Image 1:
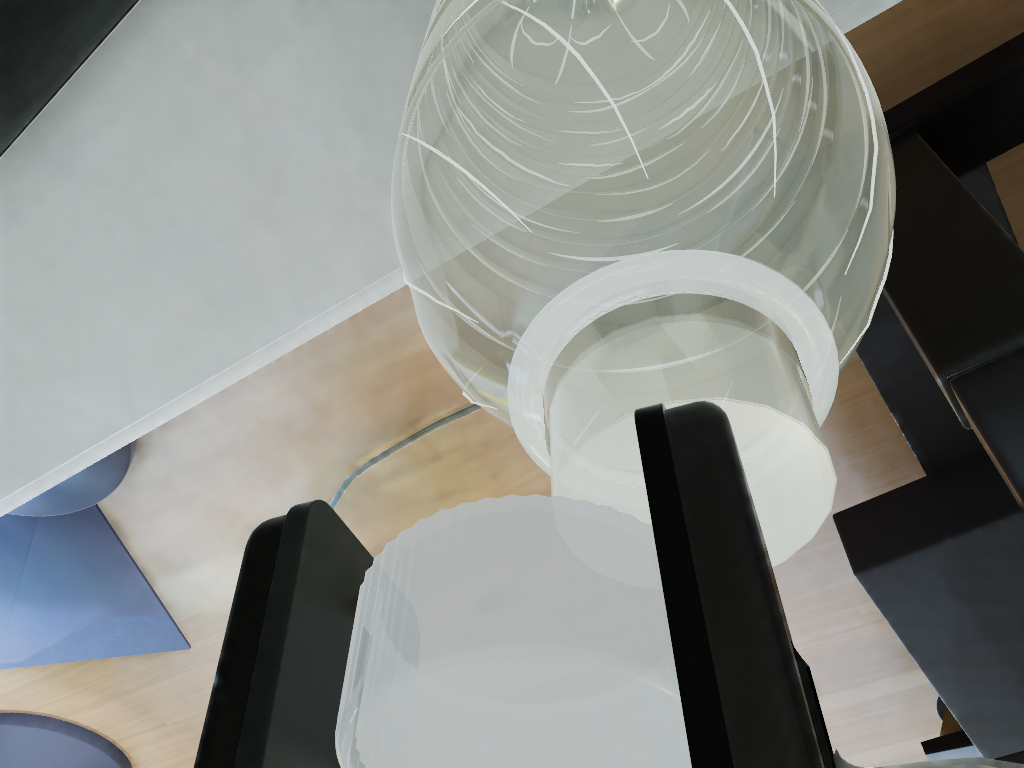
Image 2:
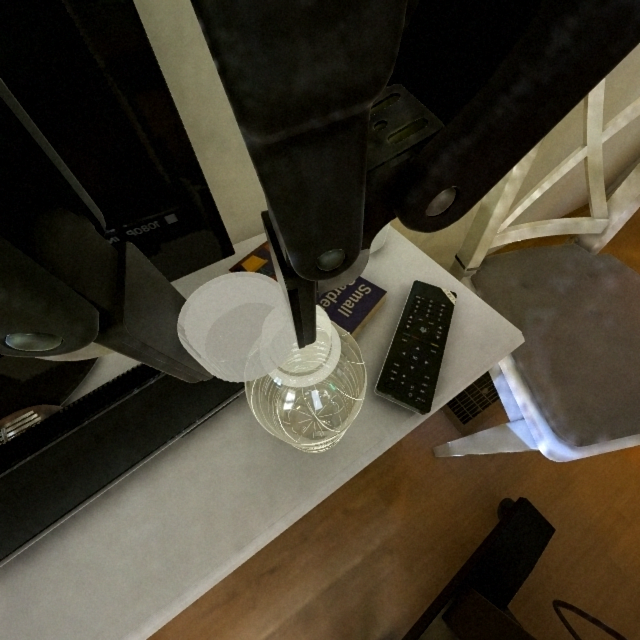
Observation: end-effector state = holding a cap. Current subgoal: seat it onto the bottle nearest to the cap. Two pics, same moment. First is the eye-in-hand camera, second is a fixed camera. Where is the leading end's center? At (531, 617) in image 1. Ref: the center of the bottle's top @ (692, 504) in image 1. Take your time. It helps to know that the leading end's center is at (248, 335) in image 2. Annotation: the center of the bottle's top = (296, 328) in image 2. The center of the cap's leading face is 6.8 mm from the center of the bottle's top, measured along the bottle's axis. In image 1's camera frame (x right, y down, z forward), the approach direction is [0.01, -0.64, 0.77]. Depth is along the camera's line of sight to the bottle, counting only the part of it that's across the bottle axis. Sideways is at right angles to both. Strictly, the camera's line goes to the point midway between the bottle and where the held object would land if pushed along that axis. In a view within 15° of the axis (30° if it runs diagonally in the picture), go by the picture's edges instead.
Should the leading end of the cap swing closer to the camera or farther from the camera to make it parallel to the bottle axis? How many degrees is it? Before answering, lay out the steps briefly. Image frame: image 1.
If it were straight, the cap would be seen about 54° from end-on
It's seen about 52° from end-on
Its rear end leans 54 - 52 = 2° closer to the camera, so its leading end points farther from the camera
Answer: 2 degrees closer
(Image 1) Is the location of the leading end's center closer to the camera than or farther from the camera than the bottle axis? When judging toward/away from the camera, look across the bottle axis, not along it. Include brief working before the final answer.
Image 1: leading end at (531, 617), bottle at (692, 504)
Image 2: leading end at (248, 335), bottle at (296, 328)
Let g be the gap along the axis, d the offset away from image 1's camera, and s the offset to the right in image 1
s ≈ -14.4 mm
In image 1 it looks 7.0 mm out along the axis: 0.75 g + 0.66 d + 0.08 s = 7.0
In image 2 it looks 0.7 mm out along the axis: 0.5 g - 0.86 d - 0.09 s = 0.7
Solving: g = 6.8 mm, d = 4.6 mm
Answer: farther
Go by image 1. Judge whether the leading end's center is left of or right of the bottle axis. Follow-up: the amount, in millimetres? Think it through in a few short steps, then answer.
Leading end at (531, 617), bottle at (692, 504)
Gap along the axis ≈ 6.8 mm
Pushed straight on, it lands at (531, 553)
Its miss has a component of 164.9 px left
Scale that way ≈ 11.44 px/mm
Offset = 164.9 / 11.44 = 14.4 mm
Answer: 14.4 mm left
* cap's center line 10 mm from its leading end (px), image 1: (531, 725)
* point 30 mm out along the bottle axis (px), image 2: (283, 265)
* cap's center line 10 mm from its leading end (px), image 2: (237, 317)
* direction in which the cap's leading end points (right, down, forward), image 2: [0.03, 0.55, 0.83]
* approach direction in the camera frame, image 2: [0.02, 0.52, 0.85]
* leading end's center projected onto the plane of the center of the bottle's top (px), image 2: (253, 345)
